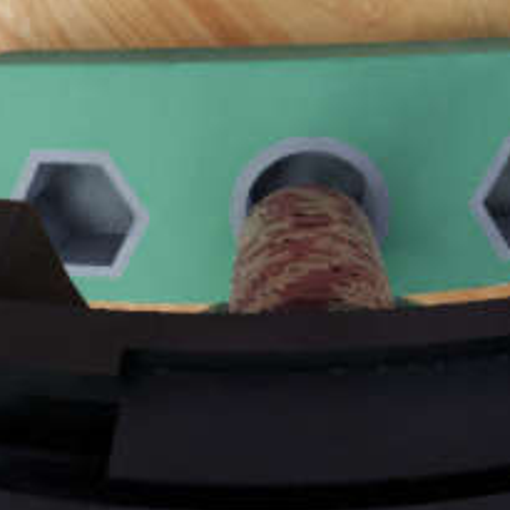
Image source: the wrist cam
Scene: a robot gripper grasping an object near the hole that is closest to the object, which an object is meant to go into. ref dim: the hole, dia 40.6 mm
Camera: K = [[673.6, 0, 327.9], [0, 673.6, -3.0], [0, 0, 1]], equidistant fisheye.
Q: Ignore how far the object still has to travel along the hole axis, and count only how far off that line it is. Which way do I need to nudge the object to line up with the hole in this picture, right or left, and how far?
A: Right, 2 mm
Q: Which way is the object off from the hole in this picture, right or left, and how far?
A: Left, 2 mm
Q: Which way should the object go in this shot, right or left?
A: It should go right.
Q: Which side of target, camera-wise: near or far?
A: Far.
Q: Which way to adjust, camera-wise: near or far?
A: Near.
